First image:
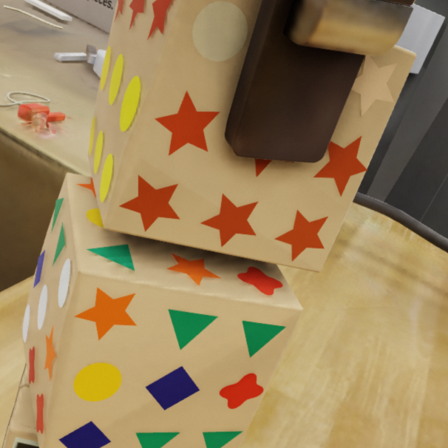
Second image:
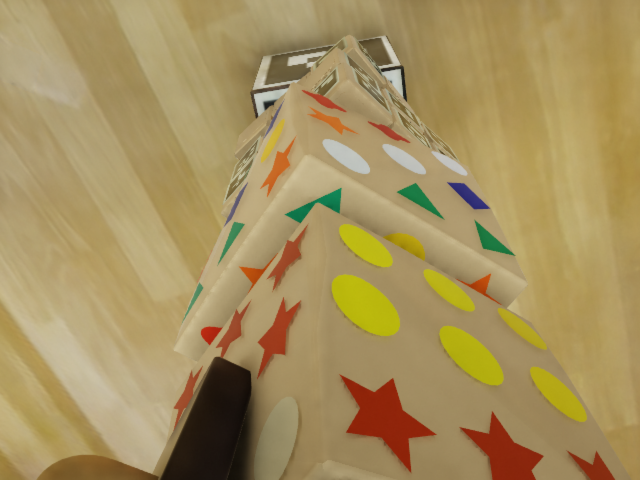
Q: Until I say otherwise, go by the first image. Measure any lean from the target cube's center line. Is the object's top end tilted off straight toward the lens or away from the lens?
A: Away from the lens, 4.4 degrees.

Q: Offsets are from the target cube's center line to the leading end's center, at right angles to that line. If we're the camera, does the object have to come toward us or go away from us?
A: toward us

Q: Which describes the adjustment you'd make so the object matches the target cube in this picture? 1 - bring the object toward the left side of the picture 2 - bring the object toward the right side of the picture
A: 1

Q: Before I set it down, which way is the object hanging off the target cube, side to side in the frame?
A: Right

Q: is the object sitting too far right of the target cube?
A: yes
